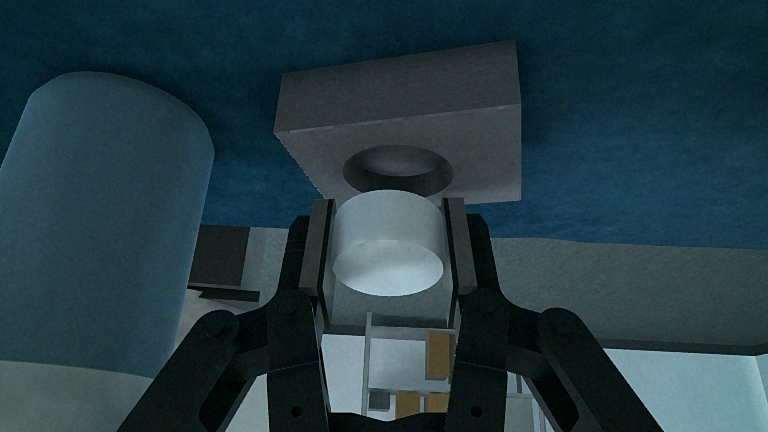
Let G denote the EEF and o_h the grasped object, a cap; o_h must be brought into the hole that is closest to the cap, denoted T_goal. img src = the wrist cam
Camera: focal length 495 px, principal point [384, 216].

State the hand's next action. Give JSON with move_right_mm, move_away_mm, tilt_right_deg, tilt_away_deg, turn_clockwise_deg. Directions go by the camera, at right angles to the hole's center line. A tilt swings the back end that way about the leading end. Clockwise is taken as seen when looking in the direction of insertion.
{"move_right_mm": 2.4, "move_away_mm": 0.7, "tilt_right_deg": -1, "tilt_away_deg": 12, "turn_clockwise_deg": 0}
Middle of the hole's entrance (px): [397, 175]
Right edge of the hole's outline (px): [453, 177]
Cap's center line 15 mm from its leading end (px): [388, 263]
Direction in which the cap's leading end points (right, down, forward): [0.02, -0.80, 0.60]
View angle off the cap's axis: 54.3 deg
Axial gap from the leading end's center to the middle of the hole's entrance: 19 mm
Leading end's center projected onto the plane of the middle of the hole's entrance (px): [391, 174]
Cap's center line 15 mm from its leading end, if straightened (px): [387, 267]
